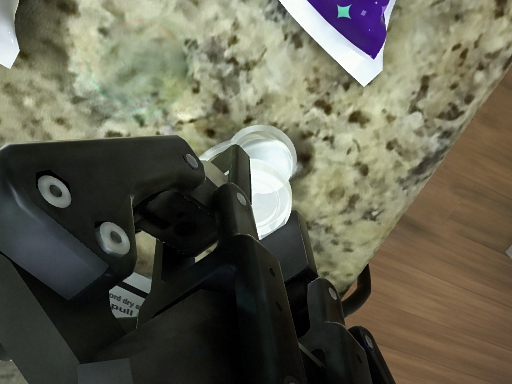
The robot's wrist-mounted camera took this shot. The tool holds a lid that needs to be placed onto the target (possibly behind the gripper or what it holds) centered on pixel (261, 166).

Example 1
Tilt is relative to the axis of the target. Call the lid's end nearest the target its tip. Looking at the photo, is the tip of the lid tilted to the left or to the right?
To the right.

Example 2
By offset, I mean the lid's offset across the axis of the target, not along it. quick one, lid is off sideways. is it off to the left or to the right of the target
to the left

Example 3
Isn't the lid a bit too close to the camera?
No
